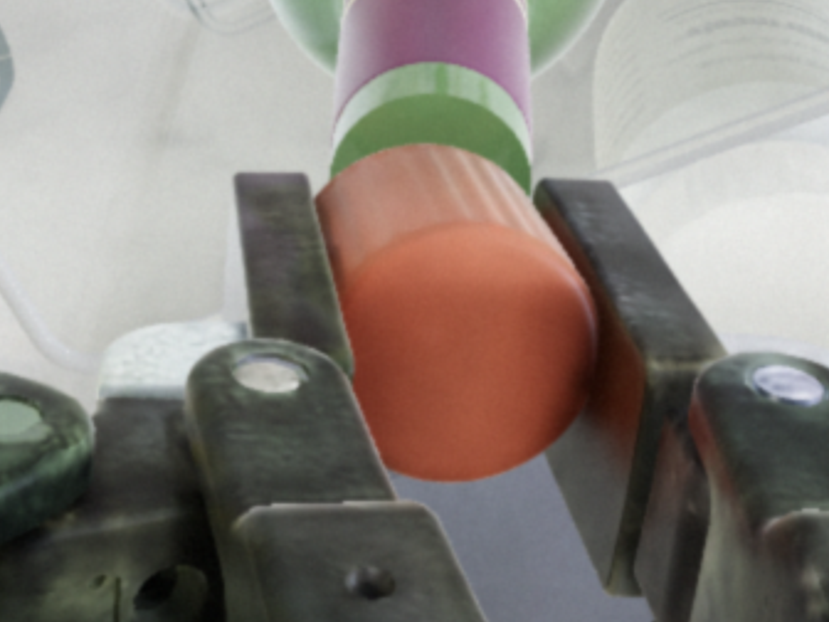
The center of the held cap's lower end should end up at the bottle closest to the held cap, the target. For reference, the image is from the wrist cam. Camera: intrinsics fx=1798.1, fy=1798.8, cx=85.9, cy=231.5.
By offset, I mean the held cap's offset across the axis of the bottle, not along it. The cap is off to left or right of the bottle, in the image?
Left
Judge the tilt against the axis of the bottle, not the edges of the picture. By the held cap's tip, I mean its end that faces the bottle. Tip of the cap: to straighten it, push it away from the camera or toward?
Toward
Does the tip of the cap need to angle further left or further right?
Further right
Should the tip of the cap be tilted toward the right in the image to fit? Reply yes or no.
yes
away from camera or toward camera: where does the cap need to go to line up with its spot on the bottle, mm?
away from camera, 2 mm
